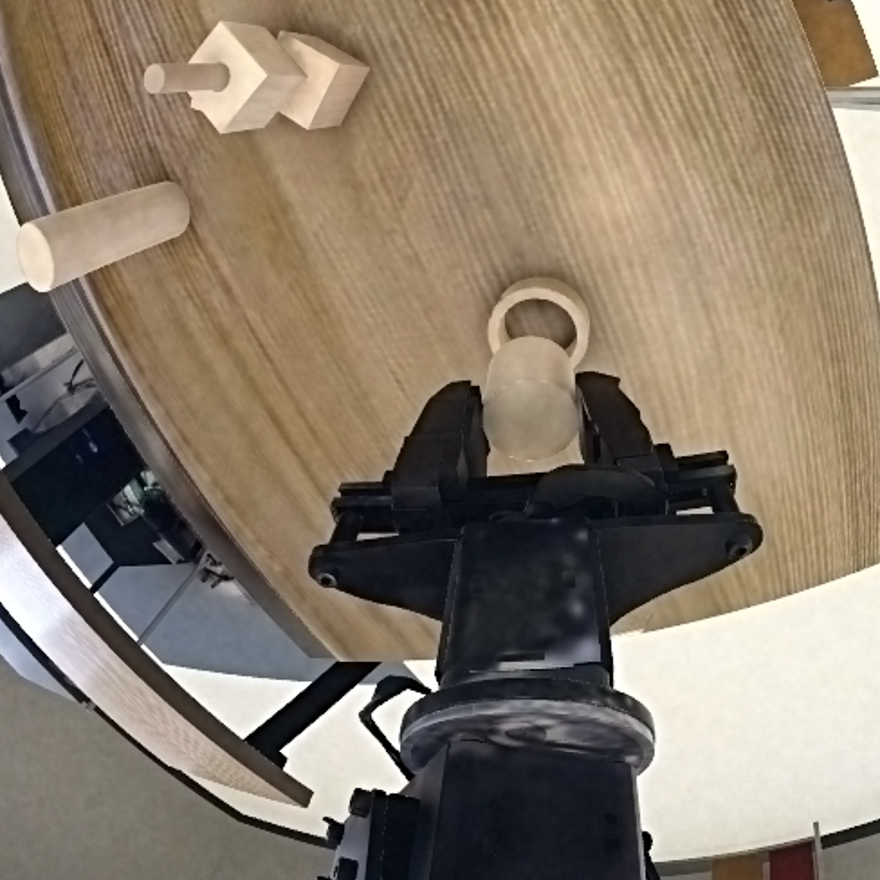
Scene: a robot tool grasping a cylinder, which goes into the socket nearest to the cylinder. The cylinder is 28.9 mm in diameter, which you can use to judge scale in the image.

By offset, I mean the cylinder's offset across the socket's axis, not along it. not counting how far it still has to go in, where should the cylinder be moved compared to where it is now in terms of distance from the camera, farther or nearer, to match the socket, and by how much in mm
farther, 2.2 mm

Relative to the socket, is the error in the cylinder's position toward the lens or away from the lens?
Toward the lens

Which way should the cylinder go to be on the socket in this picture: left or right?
left

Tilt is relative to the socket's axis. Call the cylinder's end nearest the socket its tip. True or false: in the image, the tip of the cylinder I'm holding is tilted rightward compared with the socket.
False
